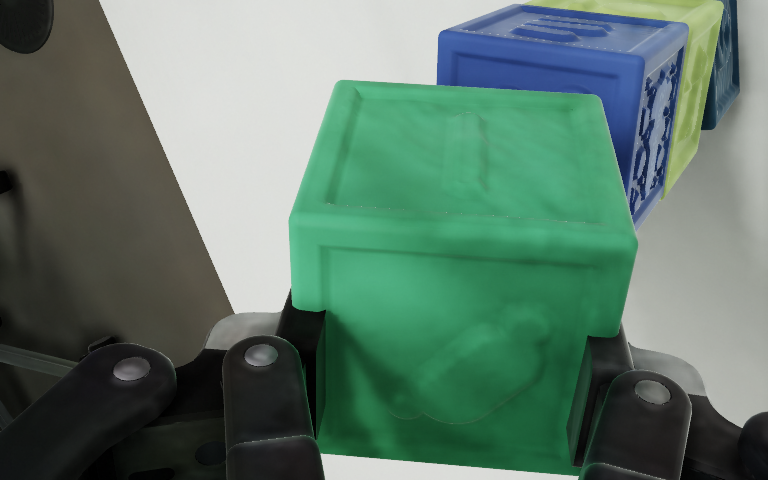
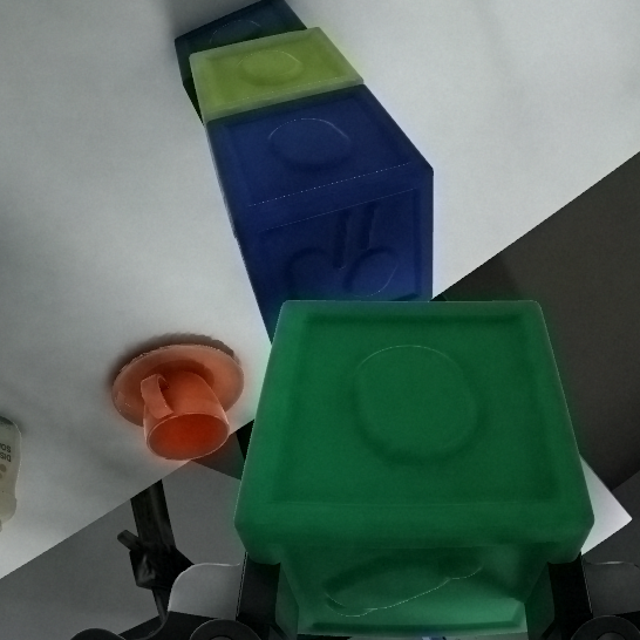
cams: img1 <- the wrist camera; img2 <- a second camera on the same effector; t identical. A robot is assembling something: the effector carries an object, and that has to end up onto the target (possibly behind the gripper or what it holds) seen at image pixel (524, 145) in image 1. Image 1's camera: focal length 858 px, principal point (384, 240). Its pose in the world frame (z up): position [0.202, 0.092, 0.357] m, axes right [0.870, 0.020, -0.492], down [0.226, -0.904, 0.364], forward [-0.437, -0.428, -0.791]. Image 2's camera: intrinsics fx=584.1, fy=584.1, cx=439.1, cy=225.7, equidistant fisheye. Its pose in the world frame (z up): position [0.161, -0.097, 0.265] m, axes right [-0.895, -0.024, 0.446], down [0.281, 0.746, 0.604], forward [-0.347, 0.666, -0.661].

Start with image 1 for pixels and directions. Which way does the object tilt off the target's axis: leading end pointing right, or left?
Left
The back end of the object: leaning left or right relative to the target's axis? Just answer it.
Right
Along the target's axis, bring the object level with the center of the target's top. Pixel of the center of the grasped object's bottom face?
(525, 145)
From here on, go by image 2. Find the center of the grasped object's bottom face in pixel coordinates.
(410, 384)
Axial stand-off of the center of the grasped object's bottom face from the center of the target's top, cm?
4.12 cm
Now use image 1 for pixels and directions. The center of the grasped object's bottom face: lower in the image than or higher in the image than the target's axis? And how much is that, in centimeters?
Higher, 0.01 cm
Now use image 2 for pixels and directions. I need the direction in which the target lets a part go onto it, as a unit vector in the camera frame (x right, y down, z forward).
[-0.45, -0.60, 0.66]
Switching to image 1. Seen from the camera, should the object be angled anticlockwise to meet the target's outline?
Yes
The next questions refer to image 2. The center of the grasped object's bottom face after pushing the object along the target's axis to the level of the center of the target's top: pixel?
(349, 270)
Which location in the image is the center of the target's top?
(349, 269)
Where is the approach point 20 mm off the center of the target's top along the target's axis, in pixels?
(376, 320)
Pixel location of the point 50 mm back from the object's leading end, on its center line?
(413, 582)
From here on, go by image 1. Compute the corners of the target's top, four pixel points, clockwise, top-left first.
(436, 29), (644, 57), (613, 261), (427, 216)
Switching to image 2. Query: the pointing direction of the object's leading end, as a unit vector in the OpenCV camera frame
[-0.04, -0.54, 0.84]
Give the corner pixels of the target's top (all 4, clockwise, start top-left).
(236, 226), (438, 168), (434, 301), (275, 356)
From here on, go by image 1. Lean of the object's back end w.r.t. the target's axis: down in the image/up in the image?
Down
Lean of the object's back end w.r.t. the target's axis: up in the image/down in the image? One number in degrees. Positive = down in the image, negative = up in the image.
9
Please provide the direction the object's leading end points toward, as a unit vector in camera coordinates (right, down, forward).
[0.09, -0.56, 0.82]
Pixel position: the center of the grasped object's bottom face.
(457, 196)
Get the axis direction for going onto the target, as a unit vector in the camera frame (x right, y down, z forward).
[0.49, -0.36, 0.79]
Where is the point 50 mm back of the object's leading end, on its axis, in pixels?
(451, 346)
